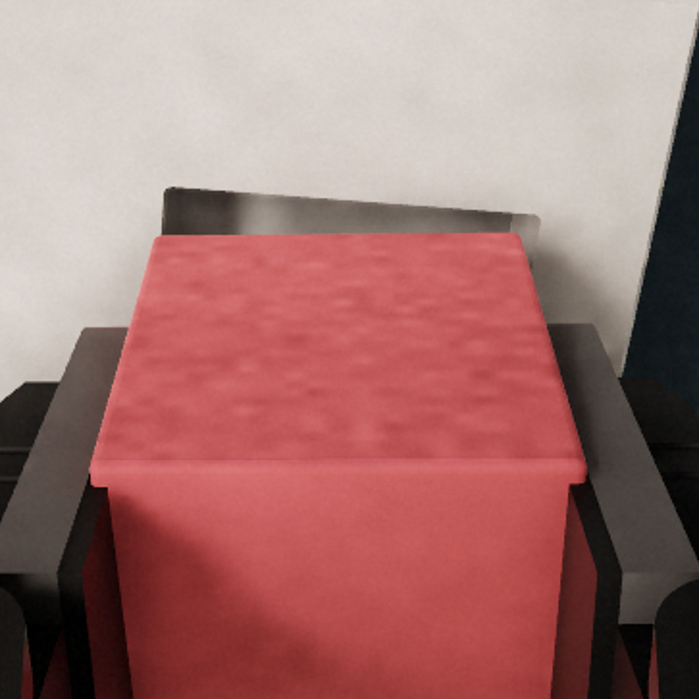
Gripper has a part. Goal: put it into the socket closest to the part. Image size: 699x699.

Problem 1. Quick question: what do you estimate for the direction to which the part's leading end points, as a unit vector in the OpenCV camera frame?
[0.02, -0.44, 0.90]

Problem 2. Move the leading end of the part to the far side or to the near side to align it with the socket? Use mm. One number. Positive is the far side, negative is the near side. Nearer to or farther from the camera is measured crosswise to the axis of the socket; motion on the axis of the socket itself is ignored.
-0.3

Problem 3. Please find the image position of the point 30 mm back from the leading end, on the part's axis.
[338, 600]

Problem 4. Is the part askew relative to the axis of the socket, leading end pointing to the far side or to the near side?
Near side

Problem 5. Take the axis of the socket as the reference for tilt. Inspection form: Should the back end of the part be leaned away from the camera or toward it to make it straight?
The back end should be leaned 5° toward the camera.

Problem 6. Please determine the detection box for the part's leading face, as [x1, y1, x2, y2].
[153, 229, 520, 519]

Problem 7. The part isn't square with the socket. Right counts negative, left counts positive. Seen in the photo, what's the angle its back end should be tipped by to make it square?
-5°

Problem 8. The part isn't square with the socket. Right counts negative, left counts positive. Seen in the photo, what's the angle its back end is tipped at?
5°

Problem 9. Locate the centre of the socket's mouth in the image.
[334, 368]

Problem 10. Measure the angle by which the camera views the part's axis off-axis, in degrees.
35°

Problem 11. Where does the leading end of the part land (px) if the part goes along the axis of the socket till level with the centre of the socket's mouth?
[336, 370]

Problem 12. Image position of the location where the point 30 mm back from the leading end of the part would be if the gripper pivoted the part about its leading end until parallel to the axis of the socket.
[366, 573]

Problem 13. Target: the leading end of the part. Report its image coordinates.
[338, 384]

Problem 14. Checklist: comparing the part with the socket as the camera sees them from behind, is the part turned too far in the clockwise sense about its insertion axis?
No

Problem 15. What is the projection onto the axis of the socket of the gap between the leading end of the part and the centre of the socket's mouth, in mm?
2.7 mm
